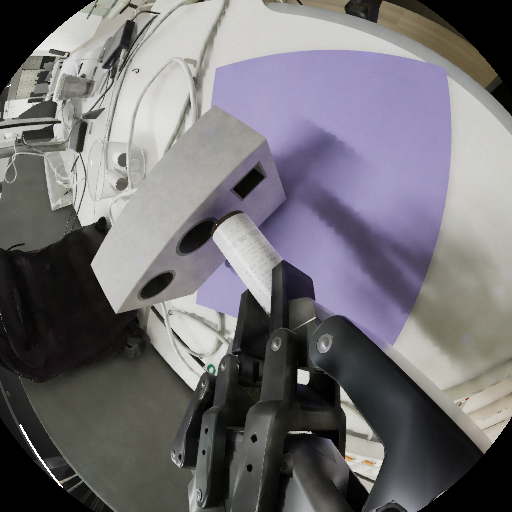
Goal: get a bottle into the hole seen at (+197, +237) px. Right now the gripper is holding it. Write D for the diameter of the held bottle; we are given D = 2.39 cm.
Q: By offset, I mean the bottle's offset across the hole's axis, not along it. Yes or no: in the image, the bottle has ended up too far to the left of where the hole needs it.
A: No
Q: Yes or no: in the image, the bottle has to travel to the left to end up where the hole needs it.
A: Yes
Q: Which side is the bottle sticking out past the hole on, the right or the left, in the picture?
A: right
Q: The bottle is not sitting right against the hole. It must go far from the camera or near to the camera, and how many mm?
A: Far from the camera, by 6.8 mm.
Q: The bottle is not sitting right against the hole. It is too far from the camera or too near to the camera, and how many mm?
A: Too near to the camera, by 6.8 mm.
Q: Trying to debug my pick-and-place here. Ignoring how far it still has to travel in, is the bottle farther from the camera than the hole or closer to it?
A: Closer
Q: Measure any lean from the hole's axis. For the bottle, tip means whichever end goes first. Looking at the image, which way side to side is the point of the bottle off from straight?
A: Right
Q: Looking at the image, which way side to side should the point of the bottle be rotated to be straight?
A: Left
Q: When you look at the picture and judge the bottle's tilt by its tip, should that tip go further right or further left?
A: The tip should go further left.
